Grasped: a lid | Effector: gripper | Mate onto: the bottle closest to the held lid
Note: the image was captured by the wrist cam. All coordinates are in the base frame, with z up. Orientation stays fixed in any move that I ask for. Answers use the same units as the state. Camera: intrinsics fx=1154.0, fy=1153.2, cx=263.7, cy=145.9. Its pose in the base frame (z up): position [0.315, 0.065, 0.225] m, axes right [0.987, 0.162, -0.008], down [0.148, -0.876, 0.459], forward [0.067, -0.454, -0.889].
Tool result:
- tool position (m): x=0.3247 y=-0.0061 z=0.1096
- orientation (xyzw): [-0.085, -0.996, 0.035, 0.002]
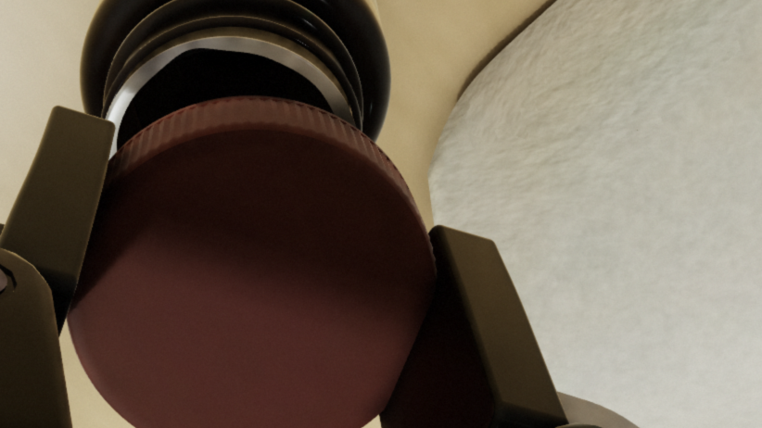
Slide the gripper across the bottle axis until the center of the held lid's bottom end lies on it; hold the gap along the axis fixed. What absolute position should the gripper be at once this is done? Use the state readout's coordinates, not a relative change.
x=0.3214 y=-0.0052 z=0.1096
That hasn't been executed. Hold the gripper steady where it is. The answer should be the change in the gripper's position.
x=0.0000 y=0.0000 z=0.0000
